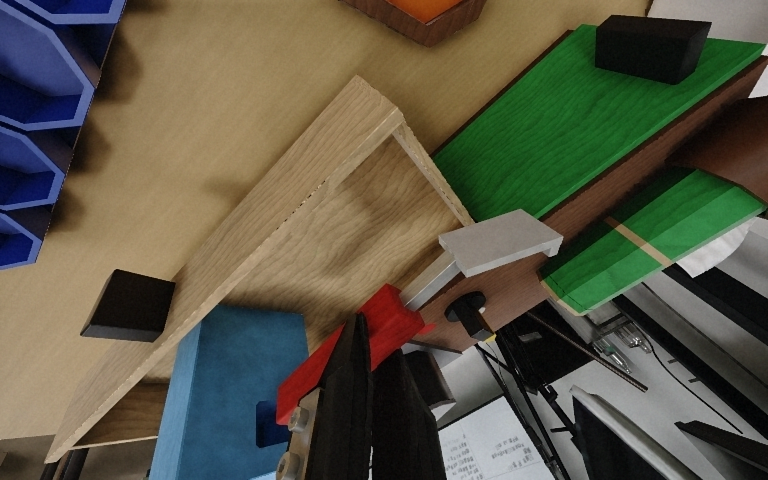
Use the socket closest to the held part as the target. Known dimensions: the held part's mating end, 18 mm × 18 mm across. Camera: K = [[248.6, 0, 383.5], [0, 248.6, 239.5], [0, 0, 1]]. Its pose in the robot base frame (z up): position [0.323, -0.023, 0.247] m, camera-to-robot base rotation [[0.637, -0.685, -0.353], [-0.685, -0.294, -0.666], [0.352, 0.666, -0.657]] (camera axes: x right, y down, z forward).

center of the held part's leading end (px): (292, 406)
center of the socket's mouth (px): (275, 420)
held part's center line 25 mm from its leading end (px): (322, 378)
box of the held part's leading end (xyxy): [273, 385, 308, 427]
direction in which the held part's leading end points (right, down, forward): [-0.67, 0.69, 0.26]
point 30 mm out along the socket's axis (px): (304, 395)
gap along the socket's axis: 2.4 cm
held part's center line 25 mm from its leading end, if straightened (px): (319, 381)
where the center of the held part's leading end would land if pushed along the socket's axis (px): (269, 426)
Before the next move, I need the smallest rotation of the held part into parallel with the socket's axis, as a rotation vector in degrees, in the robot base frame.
[0, -3, 5]
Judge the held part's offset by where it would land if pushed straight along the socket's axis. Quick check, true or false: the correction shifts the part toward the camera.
False
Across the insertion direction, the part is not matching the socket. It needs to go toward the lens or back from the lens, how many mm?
Back from the lens, 4 mm.
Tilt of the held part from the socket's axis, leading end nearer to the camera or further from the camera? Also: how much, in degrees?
6° nearer
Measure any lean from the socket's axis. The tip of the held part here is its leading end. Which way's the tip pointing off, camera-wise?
Toward the camera.
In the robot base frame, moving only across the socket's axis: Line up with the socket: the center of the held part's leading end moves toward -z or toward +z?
-z
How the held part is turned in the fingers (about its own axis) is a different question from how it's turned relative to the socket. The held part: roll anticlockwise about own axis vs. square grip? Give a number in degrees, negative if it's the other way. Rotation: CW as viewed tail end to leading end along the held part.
12
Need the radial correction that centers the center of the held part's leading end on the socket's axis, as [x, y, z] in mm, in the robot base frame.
[0.0, -3.6, -2.0]
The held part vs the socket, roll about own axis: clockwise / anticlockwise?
clockwise
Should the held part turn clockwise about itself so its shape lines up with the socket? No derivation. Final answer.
no
